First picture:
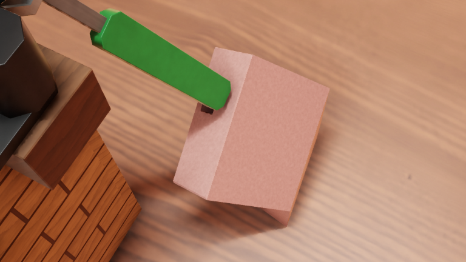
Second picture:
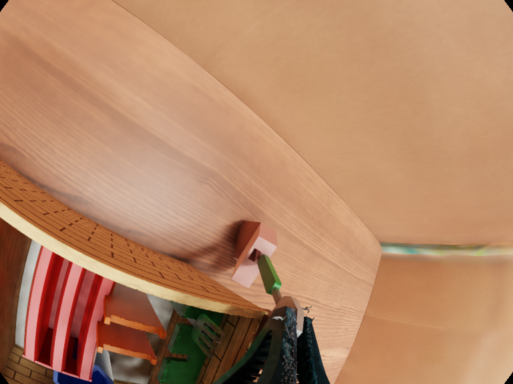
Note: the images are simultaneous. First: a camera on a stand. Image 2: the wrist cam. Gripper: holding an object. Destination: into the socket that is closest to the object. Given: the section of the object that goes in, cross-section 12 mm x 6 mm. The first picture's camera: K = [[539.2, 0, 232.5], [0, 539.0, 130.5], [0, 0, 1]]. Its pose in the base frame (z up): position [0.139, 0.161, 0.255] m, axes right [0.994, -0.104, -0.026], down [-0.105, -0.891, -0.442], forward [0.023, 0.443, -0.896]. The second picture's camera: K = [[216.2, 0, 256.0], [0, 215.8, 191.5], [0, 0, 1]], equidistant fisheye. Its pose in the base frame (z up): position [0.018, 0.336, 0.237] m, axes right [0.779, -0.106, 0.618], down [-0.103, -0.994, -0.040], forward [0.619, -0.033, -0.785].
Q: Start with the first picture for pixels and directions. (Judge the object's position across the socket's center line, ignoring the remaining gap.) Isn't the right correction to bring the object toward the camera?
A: No
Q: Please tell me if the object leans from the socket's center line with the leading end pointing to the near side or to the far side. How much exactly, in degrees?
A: 7.3 degrees to the far side
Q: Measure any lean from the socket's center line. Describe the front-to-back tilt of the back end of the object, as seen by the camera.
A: Leaning toward the camera
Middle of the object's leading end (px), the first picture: (222, 96)
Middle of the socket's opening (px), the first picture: (211, 96)
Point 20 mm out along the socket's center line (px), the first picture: (172, 83)
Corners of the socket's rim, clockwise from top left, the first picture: (210, 78), (222, 82), (212, 115), (200, 111)
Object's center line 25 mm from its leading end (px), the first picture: (180, 71)
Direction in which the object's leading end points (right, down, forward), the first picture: [0.55, 0.28, 0.79]
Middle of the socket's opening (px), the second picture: (254, 255)
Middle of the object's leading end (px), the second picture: (262, 259)
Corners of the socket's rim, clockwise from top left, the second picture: (254, 248), (261, 251), (254, 262), (247, 258)
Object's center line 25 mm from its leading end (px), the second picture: (266, 269)
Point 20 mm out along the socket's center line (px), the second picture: (252, 263)
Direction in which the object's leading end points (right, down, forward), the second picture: [-0.11, -0.06, 0.99]
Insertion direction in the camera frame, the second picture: [0.07, -0.11, 0.99]
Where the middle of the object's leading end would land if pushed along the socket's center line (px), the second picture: (262, 258)
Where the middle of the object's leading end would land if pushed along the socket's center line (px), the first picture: (226, 97)
